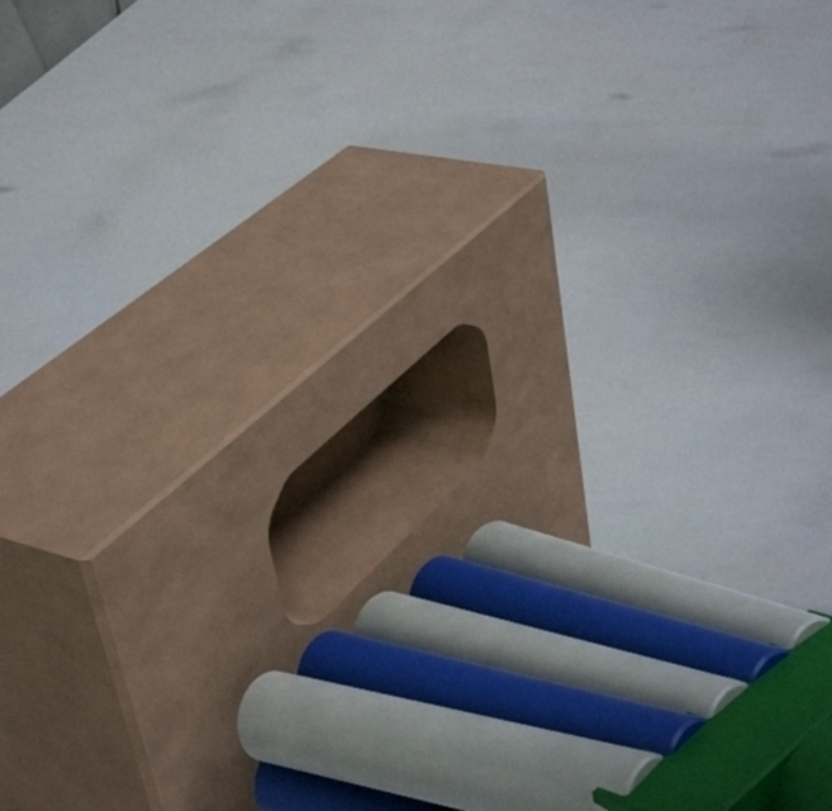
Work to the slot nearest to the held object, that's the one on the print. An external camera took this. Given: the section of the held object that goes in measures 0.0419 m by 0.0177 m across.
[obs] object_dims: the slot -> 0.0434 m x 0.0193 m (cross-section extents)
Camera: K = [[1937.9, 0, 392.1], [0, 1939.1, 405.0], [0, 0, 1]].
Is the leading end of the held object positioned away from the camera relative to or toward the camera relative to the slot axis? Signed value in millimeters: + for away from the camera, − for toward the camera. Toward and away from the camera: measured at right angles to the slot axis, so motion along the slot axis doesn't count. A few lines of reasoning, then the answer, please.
Leading end at (386, 660), slot at (391, 468)
Gap along the axis ≈ 11.2 mm
Pushed straight in, it lands at (300, 633)
Its miss has a component of 44.0 px toward the camera
Scale that way ≈ 5.0 px/mm
Offset = 44.0 / 5.0 = 8.8 mm
Final answer: -8.8
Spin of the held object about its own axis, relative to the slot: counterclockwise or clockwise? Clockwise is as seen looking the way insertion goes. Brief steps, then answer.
Across its leading end, its midline runs from (371, 595) to (399, 723)
Matched to the slot, that would run from (368, 597) to (403, 720)
So it's rolled about 4° clockwise
Final answer: clockwise
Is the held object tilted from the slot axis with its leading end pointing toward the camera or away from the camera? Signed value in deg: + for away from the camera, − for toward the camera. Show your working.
If it were straight, the held object would be seen about 59° from end-on
It's seen about 48° from end-on
Its rear end leans 59 - 48 = 11° toward the camera, so its leading end points away from the camera
Final answer: 11
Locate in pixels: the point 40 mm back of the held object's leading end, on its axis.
(696, 775)
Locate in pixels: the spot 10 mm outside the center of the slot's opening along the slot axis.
(466, 486)
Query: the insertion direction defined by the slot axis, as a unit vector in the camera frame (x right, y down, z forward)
[-0.82, -0.18, 0.54]
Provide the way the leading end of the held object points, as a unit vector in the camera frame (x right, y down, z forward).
[-0.70, -0.17, 0.69]
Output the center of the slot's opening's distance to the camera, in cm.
21.7 cm
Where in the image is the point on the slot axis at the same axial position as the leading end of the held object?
(475, 489)
